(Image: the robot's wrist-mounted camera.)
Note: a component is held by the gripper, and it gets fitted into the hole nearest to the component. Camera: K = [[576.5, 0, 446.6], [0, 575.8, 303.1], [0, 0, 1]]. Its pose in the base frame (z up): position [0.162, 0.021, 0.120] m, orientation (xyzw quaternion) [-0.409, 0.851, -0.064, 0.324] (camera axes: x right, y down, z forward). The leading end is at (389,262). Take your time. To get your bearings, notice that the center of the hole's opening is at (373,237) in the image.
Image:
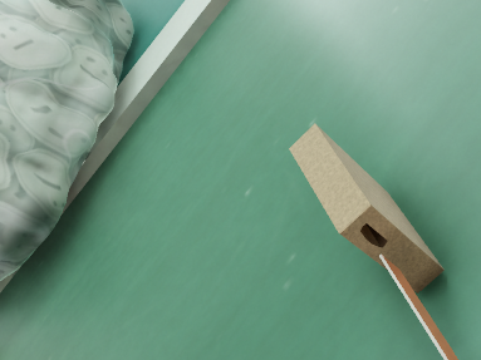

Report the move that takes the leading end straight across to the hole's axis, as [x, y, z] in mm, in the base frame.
[0.0, -0.9, 3.0]

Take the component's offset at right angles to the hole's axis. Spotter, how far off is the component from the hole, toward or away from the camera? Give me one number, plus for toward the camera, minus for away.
-3.1 mm

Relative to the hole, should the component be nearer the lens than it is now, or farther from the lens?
Nearer

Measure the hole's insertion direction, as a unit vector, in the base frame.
[1.00, 0.00, 0.00]

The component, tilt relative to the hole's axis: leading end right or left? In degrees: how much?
1.3° right

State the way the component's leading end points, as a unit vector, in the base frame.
[1.00, 0.00, -0.09]

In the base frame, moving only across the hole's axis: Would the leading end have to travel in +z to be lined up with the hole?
yes

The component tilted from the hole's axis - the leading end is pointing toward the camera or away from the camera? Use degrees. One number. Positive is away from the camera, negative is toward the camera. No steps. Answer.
4.7

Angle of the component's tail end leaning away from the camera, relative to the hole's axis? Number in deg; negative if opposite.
-4.7
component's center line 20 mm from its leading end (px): (412,301)

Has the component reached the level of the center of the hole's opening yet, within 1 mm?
no
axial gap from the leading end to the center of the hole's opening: 10.5 mm
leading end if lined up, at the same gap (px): (385,256)
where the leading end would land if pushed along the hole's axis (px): (376,243)
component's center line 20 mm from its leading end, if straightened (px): (415,303)
